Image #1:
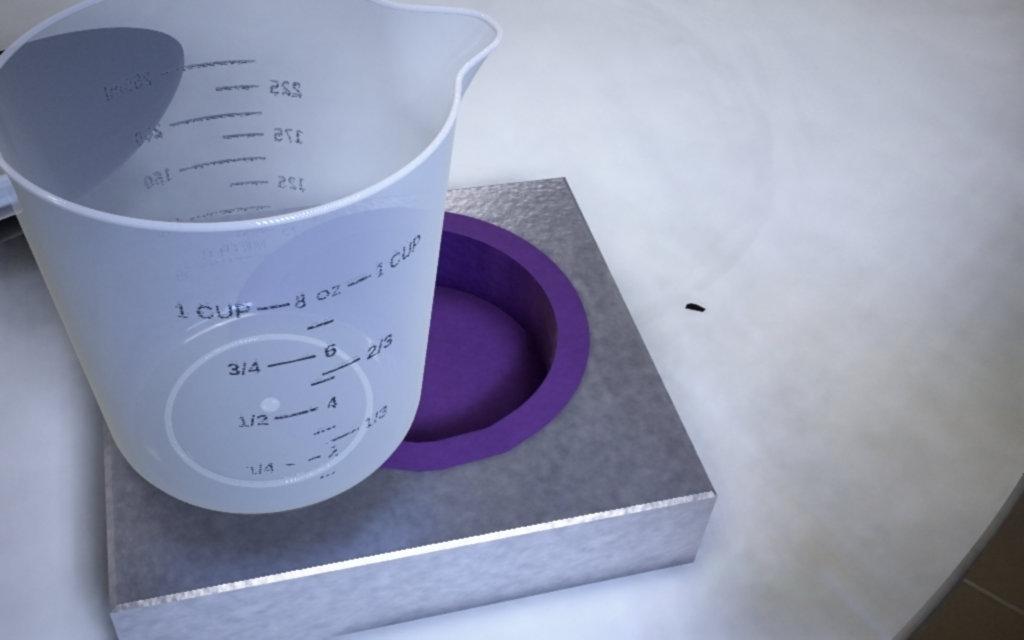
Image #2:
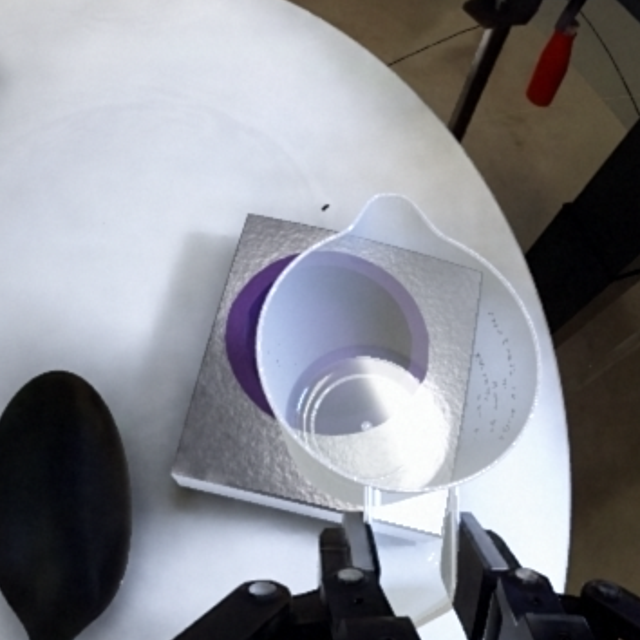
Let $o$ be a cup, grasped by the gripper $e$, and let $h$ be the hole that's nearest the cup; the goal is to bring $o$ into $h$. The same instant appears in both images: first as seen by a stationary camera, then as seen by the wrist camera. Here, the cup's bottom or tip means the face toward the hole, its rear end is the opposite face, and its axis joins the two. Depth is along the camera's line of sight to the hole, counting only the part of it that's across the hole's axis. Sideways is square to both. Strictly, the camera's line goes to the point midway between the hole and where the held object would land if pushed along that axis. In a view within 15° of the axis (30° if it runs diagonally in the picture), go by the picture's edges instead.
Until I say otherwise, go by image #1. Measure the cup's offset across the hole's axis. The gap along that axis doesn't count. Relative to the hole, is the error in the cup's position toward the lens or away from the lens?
Toward the lens
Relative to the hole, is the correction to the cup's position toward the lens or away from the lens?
Away from the lens
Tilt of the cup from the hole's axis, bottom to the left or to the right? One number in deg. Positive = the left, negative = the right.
-1
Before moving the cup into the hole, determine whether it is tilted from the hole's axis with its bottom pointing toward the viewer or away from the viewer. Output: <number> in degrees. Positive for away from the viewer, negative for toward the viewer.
-3
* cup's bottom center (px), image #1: (270, 407)
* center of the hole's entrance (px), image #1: (411, 324)
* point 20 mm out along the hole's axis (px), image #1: (412, 266)
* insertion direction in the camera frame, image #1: [-0.08, 0.69, 0.72]
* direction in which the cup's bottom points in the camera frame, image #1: [-0.06, 0.73, 0.69]
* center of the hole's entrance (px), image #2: (329, 337)
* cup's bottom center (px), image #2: (366, 427)
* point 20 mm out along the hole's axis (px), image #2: (334, 317)
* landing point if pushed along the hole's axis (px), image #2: (364, 429)
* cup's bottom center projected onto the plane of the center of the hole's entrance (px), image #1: (271, 419)
